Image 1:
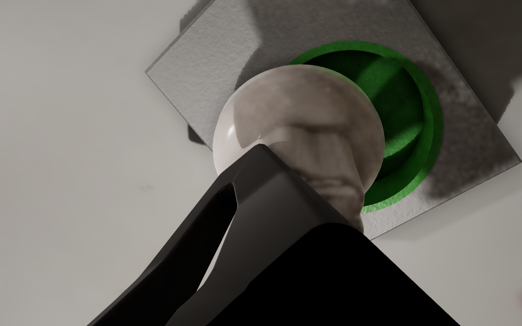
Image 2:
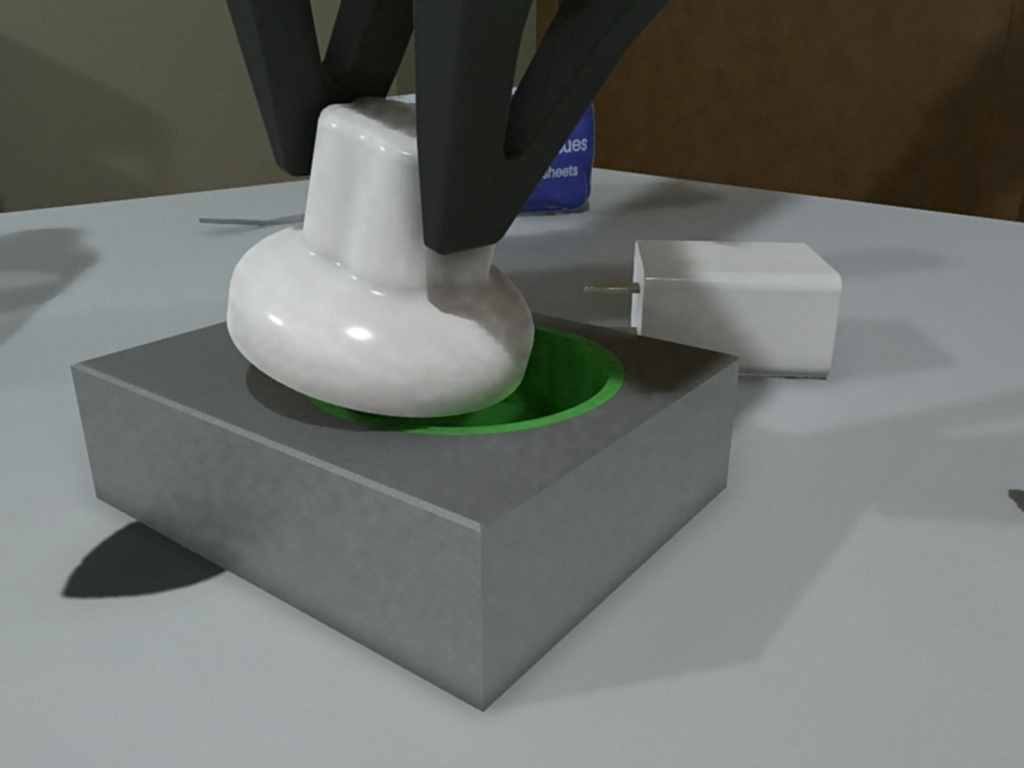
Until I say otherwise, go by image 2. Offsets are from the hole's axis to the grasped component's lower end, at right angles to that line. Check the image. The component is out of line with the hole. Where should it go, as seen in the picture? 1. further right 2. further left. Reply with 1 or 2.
1
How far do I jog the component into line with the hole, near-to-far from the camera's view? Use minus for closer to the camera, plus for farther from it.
+3.2 mm
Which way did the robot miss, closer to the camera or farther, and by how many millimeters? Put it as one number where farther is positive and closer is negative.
-3.2 mm
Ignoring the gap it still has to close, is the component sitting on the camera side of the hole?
Yes
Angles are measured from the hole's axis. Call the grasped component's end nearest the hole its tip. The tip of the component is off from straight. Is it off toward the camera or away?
away
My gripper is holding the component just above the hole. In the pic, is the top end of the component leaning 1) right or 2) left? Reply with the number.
1
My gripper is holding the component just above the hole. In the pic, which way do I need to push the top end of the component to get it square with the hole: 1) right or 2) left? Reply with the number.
2
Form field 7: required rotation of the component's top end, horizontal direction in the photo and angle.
Left, 13°
